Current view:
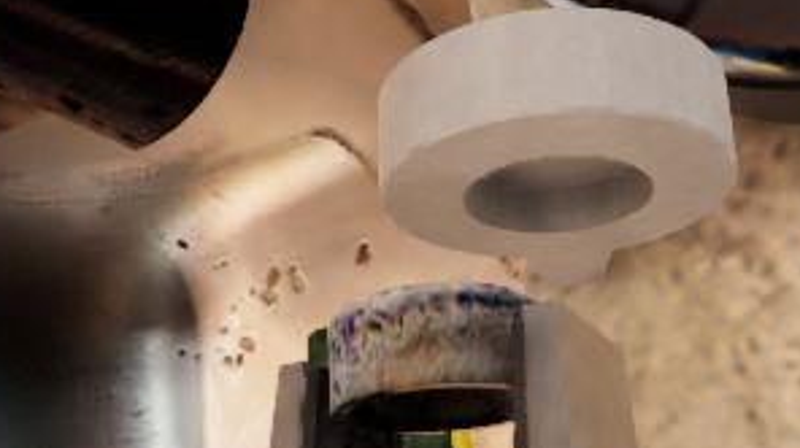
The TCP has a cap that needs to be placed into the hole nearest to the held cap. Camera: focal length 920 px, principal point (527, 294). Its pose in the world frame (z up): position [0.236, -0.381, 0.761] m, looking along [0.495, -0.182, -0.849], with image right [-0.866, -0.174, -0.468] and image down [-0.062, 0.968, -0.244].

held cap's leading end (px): (437, 313)
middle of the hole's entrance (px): (558, 198)
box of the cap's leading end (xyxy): [328, 279, 543, 341]
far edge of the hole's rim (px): (554, 233)
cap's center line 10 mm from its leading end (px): (442, 384)
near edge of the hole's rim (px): (562, 155)
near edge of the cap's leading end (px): (427, 279)
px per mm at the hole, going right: 6.2
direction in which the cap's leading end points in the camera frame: [-0.09, -0.95, 0.29]
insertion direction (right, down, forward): [-0.06, -0.95, 0.31]
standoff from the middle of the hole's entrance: 23.0 mm
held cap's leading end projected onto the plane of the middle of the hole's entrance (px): (432, 161)
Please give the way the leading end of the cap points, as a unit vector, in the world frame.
[0.29, -0.96, 0.03]
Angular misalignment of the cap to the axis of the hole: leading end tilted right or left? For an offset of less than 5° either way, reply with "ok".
ok
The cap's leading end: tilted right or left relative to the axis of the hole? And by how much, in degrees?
2° left
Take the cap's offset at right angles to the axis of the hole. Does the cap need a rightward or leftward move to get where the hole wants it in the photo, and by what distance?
Rightward, 18.8 mm
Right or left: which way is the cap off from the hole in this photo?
It's off to the left.
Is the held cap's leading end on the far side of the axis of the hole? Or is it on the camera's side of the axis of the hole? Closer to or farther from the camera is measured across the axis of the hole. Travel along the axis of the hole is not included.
camera's side
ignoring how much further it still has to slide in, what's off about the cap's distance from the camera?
it's too close
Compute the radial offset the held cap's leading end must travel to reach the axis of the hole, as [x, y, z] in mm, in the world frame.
[-8.9, -2.4, -22.5]
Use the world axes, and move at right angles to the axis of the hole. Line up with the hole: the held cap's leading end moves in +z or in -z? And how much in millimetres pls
22.5 mm -z
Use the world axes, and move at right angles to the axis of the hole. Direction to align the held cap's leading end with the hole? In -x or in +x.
-x
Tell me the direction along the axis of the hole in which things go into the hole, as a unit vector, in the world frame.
[0.26, -0.97, 0.00]
